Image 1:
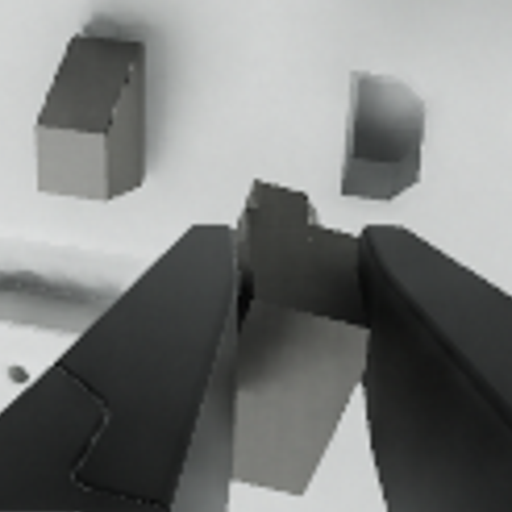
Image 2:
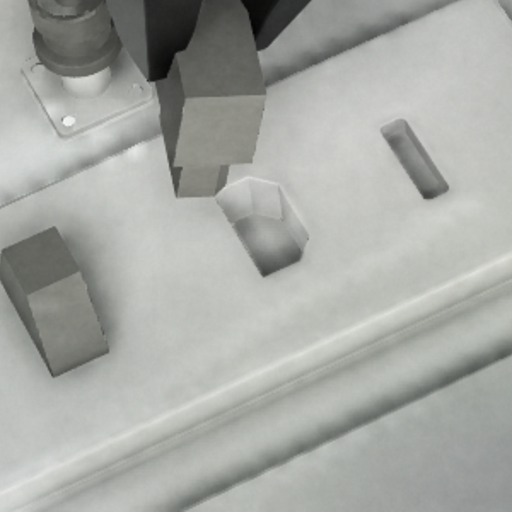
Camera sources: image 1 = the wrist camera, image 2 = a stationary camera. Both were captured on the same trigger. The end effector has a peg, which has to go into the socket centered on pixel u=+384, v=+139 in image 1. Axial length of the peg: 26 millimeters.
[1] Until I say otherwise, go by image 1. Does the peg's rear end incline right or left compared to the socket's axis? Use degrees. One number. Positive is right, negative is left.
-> 14
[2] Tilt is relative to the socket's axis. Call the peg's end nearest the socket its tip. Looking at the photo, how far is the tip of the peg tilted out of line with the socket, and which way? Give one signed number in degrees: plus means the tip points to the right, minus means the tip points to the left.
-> -14°
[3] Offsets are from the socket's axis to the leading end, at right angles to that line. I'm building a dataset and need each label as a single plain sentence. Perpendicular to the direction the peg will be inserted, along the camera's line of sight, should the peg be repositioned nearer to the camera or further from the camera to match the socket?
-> It should be repositioned nearer to the camera.
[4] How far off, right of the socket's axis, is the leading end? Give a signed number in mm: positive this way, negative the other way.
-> -10.2
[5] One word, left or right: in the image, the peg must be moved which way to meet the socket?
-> right
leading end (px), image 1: (264, 248)
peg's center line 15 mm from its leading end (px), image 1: (272, 330)
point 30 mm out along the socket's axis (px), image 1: (357, 263)
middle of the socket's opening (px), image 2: (265, 221)
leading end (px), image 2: (193, 156)
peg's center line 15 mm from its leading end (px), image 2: (205, 91)
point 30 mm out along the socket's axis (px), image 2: (249, 113)
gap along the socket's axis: 27.8 mm
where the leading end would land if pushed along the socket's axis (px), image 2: (209, 254)
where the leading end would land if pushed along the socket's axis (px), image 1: (304, 137)
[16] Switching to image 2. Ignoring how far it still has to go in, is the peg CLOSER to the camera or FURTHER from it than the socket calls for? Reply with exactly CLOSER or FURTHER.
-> CLOSER
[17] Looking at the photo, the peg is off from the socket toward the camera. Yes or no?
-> Yes
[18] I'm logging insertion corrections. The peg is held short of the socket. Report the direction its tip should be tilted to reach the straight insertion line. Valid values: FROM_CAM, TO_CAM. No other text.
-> FROM_CAM
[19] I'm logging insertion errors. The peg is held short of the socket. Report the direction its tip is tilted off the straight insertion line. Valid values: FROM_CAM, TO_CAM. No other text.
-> TO_CAM
